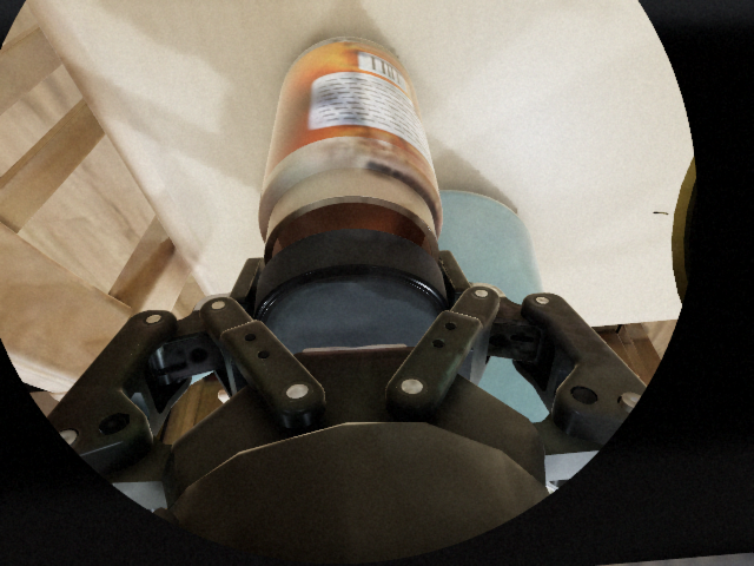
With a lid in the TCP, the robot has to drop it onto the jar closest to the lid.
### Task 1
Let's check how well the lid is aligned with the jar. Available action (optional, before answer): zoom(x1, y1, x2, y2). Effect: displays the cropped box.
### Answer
zoom(230, 100, 520, 390)
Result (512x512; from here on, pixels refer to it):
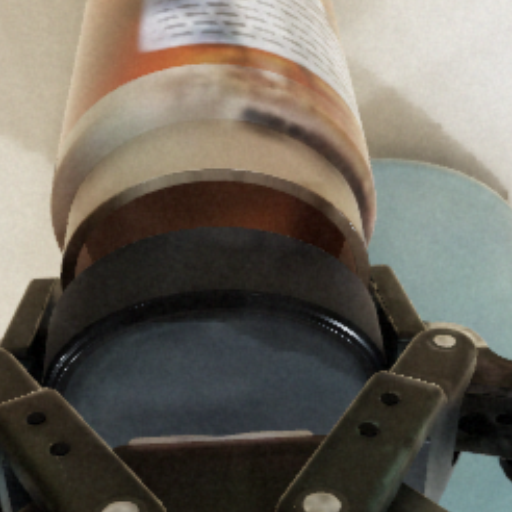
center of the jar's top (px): [217, 291]
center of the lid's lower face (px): [215, 346]
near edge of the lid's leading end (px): [212, 225]
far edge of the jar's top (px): [219, 382]
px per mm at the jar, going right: 4.6
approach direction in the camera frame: [-0.05, -0.76, 0.65]
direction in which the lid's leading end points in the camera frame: [-0.07, -0.76, 0.64]
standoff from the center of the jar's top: 3.1 mm
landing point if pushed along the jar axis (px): [215, 336]
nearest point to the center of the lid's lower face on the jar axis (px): [217, 302]
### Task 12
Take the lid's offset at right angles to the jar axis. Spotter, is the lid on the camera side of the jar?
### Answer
No
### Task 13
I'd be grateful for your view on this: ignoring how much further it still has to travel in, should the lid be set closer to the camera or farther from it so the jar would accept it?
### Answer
closer
